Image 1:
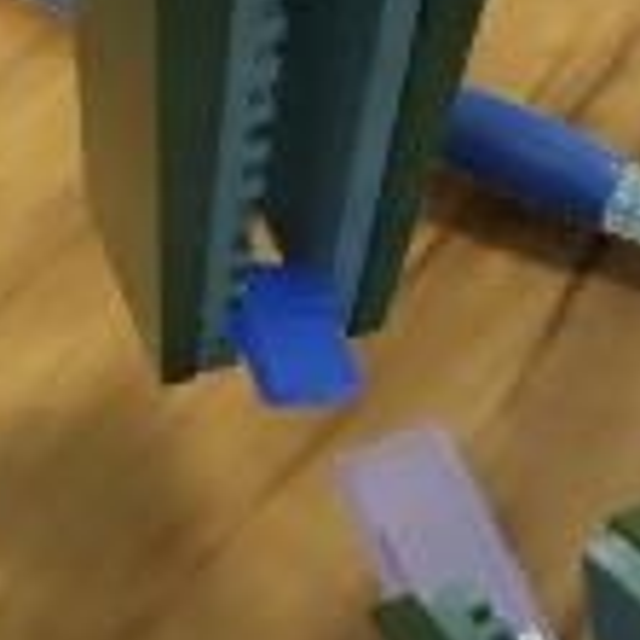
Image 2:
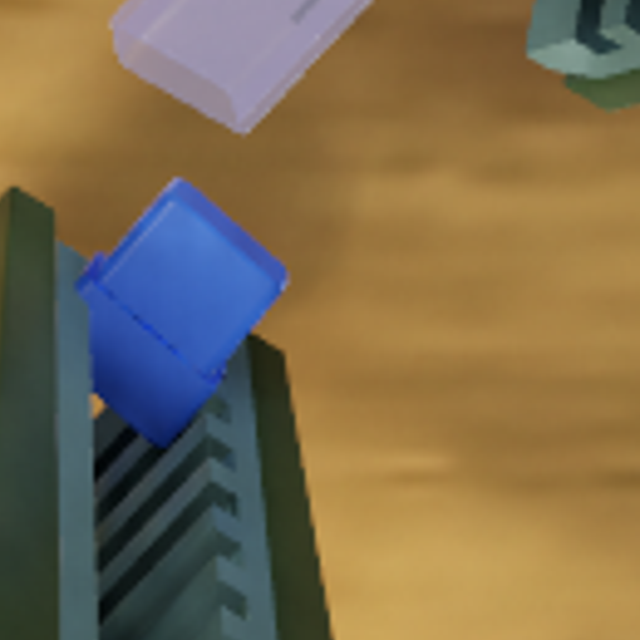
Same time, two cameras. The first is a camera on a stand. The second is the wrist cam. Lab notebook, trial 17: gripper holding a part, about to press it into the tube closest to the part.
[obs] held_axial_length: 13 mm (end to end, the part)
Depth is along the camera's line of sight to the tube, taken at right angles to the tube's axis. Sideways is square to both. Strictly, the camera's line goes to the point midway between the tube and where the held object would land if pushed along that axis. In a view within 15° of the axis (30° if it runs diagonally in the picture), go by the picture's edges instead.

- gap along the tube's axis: 3.3 mm
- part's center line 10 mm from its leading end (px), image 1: x=274, y=301
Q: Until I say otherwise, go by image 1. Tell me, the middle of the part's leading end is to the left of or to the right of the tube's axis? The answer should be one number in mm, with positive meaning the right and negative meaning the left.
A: -3.7
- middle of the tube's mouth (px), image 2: x=177, y=77
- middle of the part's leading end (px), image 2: x=231, y=230
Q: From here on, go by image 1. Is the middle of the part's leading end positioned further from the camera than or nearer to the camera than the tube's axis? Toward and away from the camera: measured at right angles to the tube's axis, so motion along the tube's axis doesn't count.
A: nearer
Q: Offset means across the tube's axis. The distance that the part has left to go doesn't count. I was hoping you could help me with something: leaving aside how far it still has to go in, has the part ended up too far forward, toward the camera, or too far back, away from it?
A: forward
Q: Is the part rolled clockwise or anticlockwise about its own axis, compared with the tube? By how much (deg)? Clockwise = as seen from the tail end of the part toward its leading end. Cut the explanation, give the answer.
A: 29 deg anticlockwise
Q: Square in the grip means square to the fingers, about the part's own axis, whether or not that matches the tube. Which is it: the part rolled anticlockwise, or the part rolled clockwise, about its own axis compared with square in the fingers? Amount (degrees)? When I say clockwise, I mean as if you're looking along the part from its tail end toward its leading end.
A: 21 deg anticlockwise
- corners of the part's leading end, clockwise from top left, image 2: x=178, y=171, x=293, y=271, x=285, y=291, x=167, y=189
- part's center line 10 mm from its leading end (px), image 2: x=130, y=350
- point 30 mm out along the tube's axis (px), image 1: x=269, y=210
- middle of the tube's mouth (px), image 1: x=386, y=449
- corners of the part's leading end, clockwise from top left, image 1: x=280, y=386, x=367, y=382, x=347, y=404, x=260, y=409
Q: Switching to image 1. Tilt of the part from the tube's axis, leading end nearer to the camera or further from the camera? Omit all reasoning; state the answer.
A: further
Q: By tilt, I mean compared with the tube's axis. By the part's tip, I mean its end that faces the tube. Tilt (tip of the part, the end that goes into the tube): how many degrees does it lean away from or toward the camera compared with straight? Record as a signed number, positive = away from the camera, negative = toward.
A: 6°
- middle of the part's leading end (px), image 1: x=314, y=395
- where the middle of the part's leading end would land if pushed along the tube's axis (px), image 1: x=328, y=426
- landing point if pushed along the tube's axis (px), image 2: x=265, y=194
